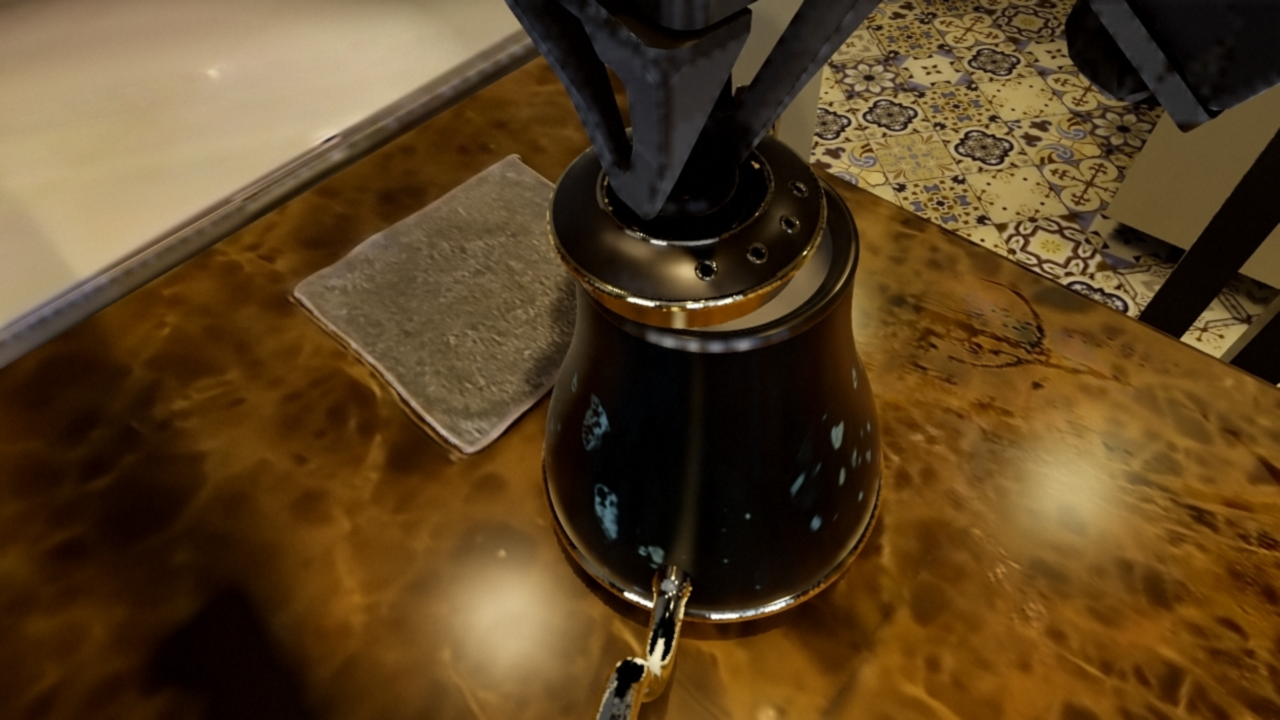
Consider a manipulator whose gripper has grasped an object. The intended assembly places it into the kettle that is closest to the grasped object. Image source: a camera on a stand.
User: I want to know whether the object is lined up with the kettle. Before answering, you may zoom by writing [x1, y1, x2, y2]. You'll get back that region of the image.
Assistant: [340, 0, 1000, 660]
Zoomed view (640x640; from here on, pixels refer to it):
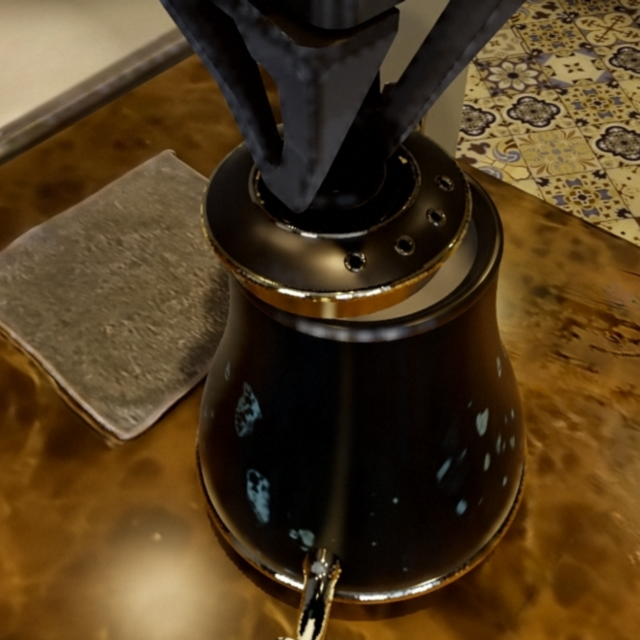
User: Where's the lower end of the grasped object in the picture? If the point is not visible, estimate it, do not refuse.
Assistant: (334, 232)
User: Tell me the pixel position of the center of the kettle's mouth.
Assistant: (361, 224)
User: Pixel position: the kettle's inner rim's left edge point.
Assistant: (235, 226)
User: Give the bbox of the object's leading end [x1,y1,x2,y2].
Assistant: [224, 160, 449, 320]
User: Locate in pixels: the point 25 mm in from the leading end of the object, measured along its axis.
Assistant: (333, 168)
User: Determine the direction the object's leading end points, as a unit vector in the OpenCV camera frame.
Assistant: [0.07, 0.60, 0.80]
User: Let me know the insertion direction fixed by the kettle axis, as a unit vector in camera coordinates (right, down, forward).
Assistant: [0.07, 0.60, 0.80]
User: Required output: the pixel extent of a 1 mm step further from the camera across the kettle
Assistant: 2.1
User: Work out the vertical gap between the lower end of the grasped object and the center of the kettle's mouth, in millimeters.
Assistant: 7.8 mm
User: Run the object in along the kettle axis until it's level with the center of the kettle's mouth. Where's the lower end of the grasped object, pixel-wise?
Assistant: (335, 250)
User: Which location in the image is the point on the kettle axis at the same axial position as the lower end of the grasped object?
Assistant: (362, 206)
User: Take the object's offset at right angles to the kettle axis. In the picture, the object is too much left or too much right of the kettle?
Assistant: Too much left
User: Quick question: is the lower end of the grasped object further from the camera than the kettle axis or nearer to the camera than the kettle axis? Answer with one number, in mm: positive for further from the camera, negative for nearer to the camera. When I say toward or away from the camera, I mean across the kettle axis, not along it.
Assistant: -12.0
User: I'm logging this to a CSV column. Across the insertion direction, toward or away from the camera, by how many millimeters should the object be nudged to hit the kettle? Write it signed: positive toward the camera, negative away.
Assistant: -12.0
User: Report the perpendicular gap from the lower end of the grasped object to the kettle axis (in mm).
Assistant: 14.8 mm
